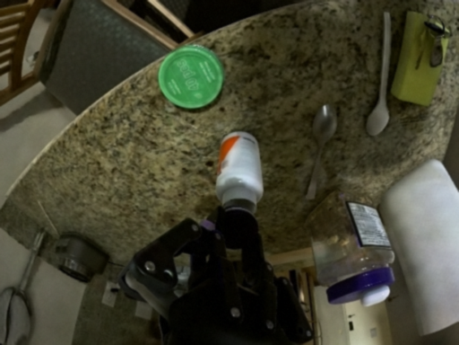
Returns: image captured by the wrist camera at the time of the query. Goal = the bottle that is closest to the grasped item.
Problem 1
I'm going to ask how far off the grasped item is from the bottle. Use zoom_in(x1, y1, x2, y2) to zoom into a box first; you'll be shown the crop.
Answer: zoom_in(210, 160, 310, 260)
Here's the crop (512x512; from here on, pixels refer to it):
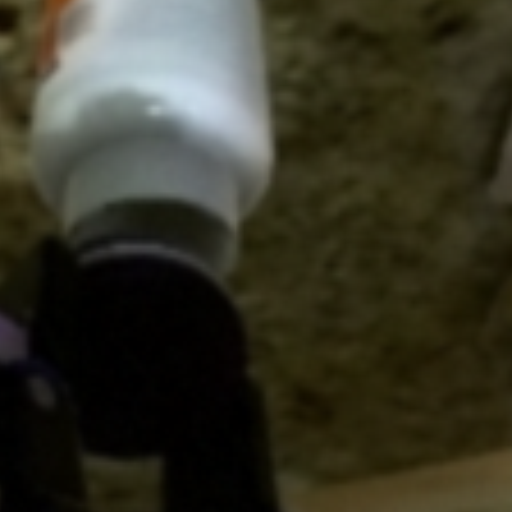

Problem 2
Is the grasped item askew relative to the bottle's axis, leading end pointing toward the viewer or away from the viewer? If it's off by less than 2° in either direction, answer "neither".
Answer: Away

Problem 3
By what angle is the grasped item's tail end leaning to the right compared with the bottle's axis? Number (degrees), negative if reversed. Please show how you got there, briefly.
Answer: Leading end at (126, 330)
10 mm back along its center line: (133, 357)
If it were straight, that would be at (125, 377)
The difference has a component of 7.8 px to the right
At about 5.68 px/mm, that's 7.8 / 5.68 = 1.4 mm
Its tail end leans asin(1.4 / 10) = 8° that way, so its leading end points to the left
Answer: 8

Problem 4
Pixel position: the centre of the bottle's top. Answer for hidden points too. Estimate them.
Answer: (150, 252)

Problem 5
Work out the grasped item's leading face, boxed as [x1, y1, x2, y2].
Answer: [17, 230, 233, 420]

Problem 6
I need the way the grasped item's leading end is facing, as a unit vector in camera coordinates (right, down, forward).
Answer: [-0.10, -0.25, 0.96]

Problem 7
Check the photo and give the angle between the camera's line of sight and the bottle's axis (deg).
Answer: 54°

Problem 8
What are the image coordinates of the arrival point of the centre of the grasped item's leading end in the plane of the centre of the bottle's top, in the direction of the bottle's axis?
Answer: (128, 252)

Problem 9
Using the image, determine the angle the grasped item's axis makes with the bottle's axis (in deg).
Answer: 30°
